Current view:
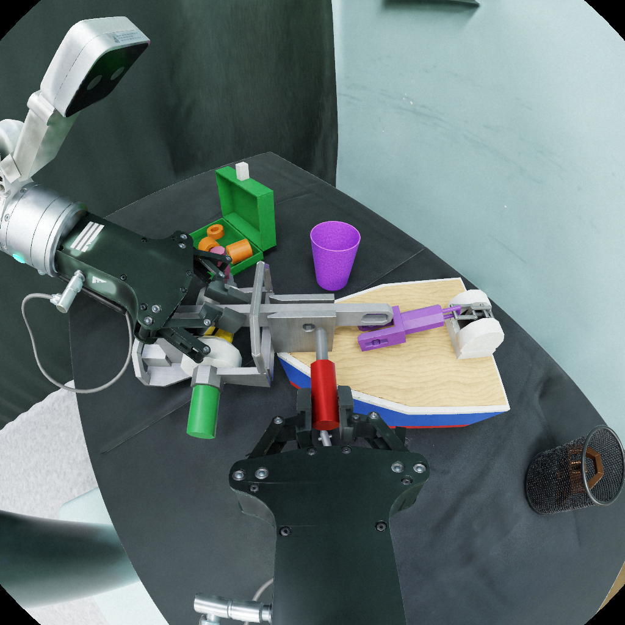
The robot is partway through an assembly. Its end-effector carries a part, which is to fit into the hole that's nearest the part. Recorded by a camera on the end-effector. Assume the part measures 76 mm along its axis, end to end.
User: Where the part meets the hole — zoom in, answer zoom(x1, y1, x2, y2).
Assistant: zoom(260, 300, 360, 400)
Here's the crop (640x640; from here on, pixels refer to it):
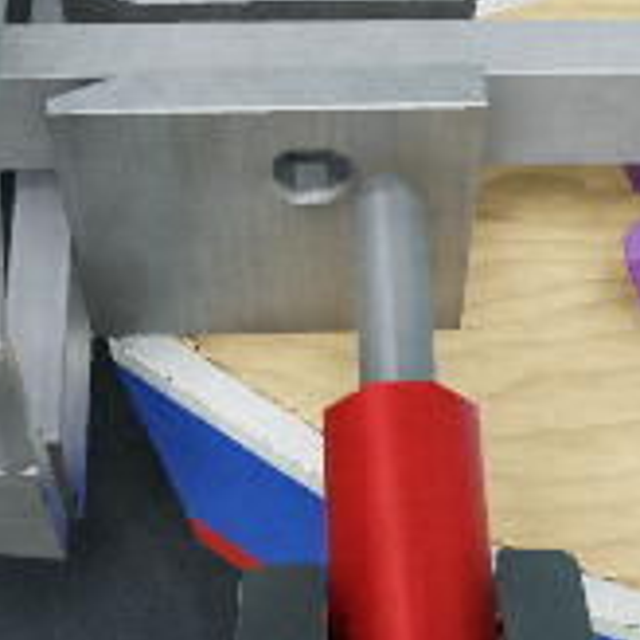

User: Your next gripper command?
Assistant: Swing the part's back end 7 degrees to the far side, pivoting on its leading end. Shift the part 8.6 mm left and 2.5 mm to the far side. Then push it straight in.

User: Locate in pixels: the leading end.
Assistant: (385, 182)

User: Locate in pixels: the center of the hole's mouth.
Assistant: (311, 175)

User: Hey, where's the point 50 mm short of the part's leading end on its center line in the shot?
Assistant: (407, 563)

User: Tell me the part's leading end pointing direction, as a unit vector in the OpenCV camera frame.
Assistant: [-0.03, -0.71, 0.70]

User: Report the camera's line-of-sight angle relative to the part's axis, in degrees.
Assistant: 49 degrees

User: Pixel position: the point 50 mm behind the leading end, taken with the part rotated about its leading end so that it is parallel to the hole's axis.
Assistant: (403, 590)

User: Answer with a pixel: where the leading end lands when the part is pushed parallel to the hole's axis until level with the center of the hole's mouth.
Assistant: (384, 161)
